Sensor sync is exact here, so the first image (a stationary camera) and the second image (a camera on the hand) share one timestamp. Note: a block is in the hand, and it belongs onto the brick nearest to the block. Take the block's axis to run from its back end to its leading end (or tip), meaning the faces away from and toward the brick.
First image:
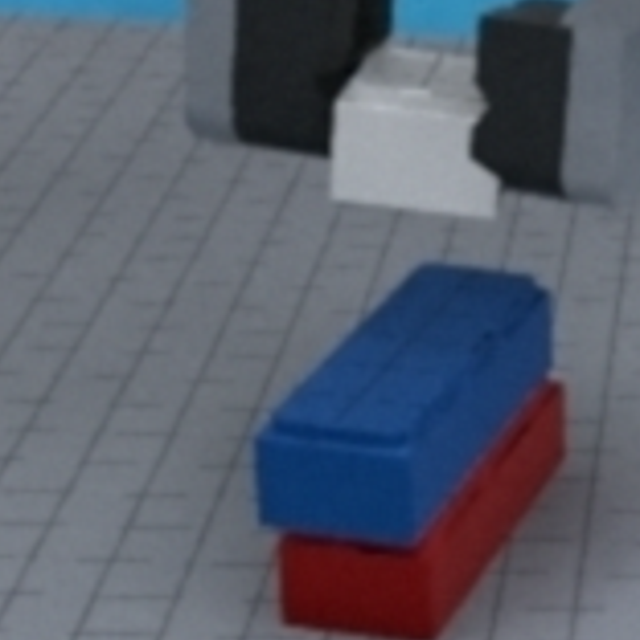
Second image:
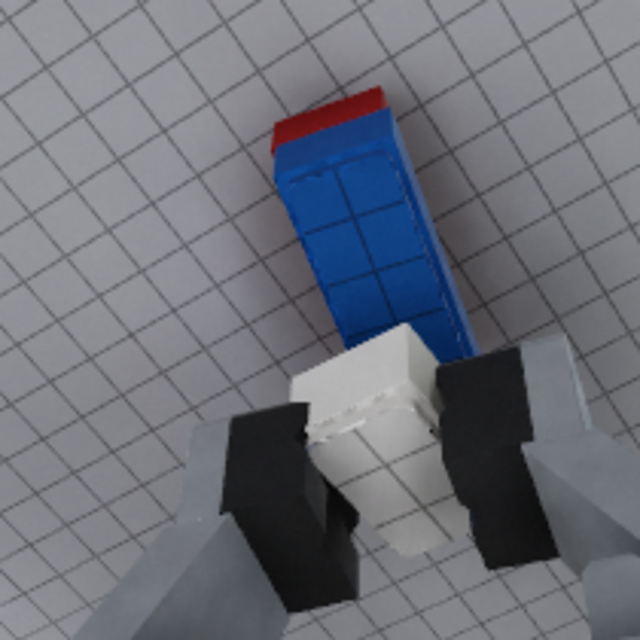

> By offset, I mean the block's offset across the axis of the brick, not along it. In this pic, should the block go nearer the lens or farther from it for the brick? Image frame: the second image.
Nearer
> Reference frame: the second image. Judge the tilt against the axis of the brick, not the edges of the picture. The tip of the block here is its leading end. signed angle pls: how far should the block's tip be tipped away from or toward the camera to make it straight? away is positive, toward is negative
+8°
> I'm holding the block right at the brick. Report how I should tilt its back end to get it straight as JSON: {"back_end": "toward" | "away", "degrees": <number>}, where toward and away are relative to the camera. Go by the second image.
{"back_end": "toward", "degrees": 8}
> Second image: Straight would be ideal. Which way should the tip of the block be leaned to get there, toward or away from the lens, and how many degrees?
Away from the lens, 8°
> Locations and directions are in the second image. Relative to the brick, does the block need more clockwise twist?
Yes.
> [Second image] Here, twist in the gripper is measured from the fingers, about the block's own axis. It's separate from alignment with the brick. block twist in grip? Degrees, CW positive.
-14°
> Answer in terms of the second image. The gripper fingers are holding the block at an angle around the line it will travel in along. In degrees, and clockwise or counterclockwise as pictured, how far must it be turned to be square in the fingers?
14 degrees, clockwise
